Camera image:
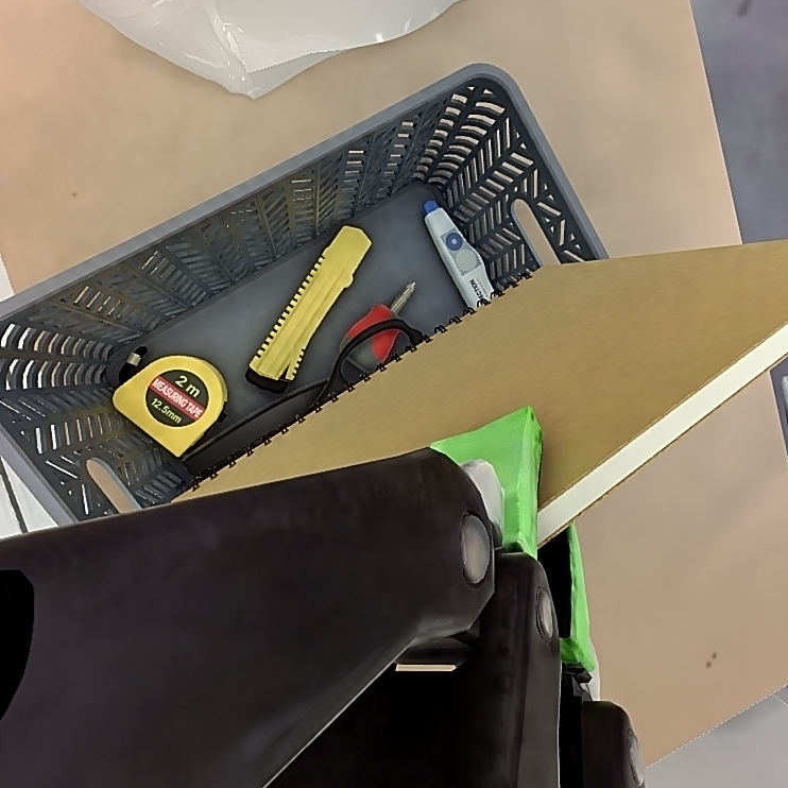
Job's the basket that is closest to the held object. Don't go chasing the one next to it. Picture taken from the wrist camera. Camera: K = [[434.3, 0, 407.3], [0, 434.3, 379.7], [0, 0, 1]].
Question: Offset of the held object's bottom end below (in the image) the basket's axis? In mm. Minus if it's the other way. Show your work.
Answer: Leading end at (373, 377), basket at (376, 375)
Gap along the axis ≈ 2.8 mm
Pushed straight in, it lands at (372, 377)
Its miss has a component of 1.4 px down in the image
Scale that way ≈ 2.01 px/mm
Offset = 1.4 / 2.01 = 0.7 mm
Answer: 0.7
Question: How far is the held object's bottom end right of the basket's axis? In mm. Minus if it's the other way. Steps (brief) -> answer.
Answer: Leading end at (373, 377), basket at (376, 375)
Gap along the axis ≈ 2.8 mm
Pushed straight in, it lands at (372, 377)
Its miss has a component of 3.3 px left
Scale that way ≈ 1.99 px/mm
Offset = 3.3 / 1.99 = 1.7 mm
Answer: -1.7
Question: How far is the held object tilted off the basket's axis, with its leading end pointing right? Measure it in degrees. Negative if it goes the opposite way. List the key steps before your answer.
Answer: Leading end at (373, 377)
50 mm back along its center line: (404, 399)
If it were straight, that would be at (394, 377)
The difference has a component of 10.6 px right
At about 2.57 px/mm, that's 10.6 / 2.57 = 4.1 mm
Its back end leans asin(4.1 / 50) = 5° that way, so its leading end points left
Answer: -5
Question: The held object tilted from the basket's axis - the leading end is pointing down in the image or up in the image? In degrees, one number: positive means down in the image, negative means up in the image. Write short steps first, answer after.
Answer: Leading end at (373, 377)
50 mm back along its center line: (404, 399)
If it were straight, that would be at (394, 377)
The difference has a component of 22.1 px down in the image
At about 2.63 px/mm, that's 22.1 / 2.63 = 8.4 mm
Its back end leans asin(8.4 / 50) = 10° that way, so its leading end points up in the image
Answer: -10
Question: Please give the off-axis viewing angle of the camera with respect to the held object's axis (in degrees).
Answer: 17
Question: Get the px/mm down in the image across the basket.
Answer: 2.0
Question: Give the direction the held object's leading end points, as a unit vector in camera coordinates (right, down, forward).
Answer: [-0.31, -0.18, 0.93]
